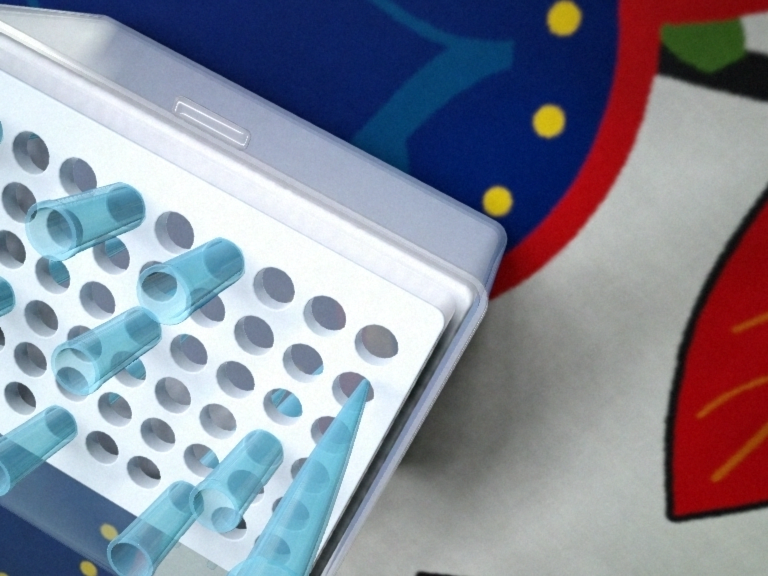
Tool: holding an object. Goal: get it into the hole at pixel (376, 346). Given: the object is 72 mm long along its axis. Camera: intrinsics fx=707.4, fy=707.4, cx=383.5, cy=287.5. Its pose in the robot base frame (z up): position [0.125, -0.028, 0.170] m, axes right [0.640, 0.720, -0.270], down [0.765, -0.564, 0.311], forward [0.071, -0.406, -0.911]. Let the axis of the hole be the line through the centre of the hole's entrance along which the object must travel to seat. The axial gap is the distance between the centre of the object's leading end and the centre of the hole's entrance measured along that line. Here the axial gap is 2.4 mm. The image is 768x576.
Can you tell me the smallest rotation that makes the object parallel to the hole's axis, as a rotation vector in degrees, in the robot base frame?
[5, -3, 0]
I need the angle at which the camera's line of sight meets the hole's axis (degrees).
28.4
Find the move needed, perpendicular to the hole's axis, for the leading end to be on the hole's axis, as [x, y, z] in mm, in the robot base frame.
[-3.7, 4.9, 0.0]
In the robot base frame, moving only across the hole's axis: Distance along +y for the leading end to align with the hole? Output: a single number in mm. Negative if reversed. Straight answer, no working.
+4.9
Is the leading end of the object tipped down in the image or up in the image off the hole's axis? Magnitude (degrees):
1.2 deg down
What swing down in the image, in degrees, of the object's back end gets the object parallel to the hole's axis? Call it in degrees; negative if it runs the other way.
+1.2
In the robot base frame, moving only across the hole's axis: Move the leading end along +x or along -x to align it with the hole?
-x
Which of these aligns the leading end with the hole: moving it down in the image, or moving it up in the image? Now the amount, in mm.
6.1 mm up
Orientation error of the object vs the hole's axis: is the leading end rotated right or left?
left
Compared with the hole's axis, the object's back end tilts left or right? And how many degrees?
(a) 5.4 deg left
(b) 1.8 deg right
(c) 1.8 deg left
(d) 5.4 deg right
d
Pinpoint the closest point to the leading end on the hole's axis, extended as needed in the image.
(372, 351)
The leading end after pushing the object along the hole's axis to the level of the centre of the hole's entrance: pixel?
(370, 376)
